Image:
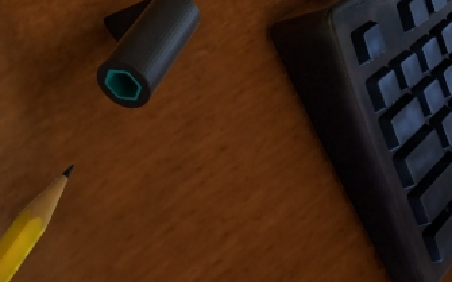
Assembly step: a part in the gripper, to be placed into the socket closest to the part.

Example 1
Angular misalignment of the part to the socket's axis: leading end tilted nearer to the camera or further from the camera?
nearer

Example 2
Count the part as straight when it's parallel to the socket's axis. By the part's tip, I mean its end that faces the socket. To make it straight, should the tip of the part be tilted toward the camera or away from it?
The tip should be tilted 10.4° away from the camera.

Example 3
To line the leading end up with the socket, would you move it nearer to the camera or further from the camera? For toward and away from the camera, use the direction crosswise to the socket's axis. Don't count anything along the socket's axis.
nearer

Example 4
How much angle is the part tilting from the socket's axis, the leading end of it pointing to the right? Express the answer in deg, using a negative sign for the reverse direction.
0.0
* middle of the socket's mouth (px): (122, 85)
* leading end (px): (73, 164)
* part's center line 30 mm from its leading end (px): (5, 258)
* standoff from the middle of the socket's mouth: 29.3 mm
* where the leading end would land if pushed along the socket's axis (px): (121, 97)
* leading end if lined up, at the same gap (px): (73, 152)
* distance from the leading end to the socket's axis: 5.1 mm
